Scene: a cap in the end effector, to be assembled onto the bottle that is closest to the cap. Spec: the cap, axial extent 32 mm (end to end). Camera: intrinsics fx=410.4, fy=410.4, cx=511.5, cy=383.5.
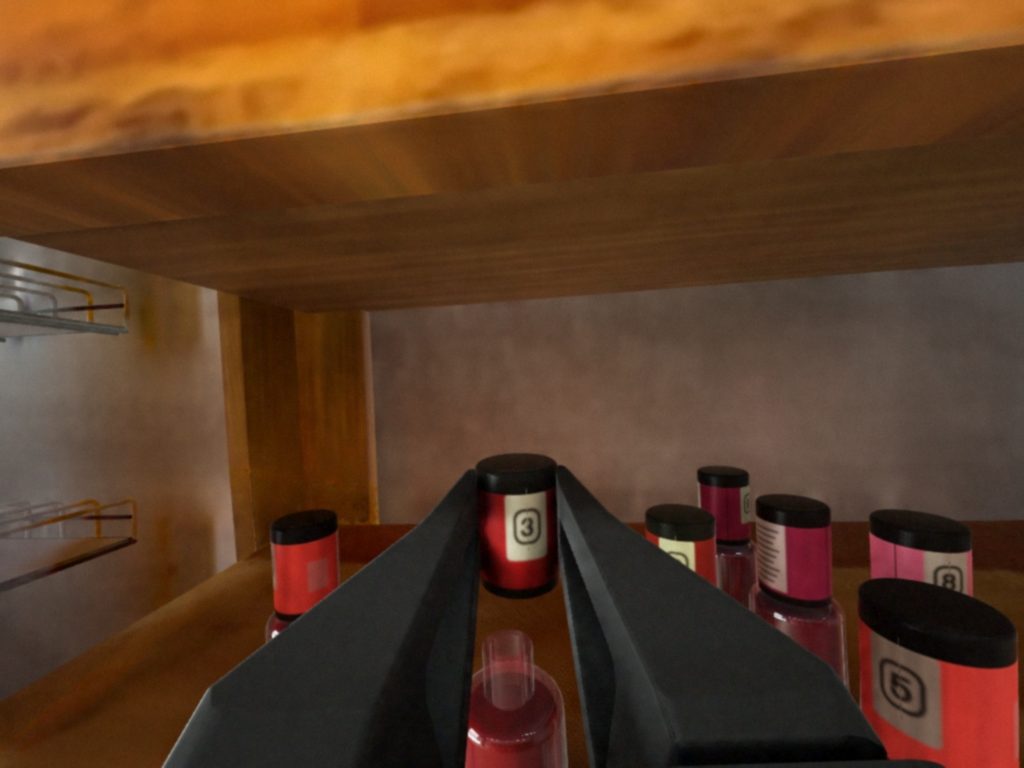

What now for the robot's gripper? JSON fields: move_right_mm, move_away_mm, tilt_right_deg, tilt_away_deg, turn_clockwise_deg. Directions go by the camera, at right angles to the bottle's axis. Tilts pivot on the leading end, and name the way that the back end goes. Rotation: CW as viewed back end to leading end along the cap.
{"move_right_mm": -4.2, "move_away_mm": -6.7, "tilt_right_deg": 0, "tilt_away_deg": 3, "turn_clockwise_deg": 0}
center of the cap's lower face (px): [520, 576]
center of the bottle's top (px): [507, 644]
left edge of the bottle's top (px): [481, 646]
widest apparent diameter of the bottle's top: 51 px
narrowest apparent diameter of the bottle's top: 33 px
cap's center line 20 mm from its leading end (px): [517, 504]
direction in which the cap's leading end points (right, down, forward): [0.03, 1.00, 0.06]
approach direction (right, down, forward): [0.04, 1.00, 0.01]
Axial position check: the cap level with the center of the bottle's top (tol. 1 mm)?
no
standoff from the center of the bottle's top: 14.4 mm
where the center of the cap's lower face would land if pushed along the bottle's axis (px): [522, 628]
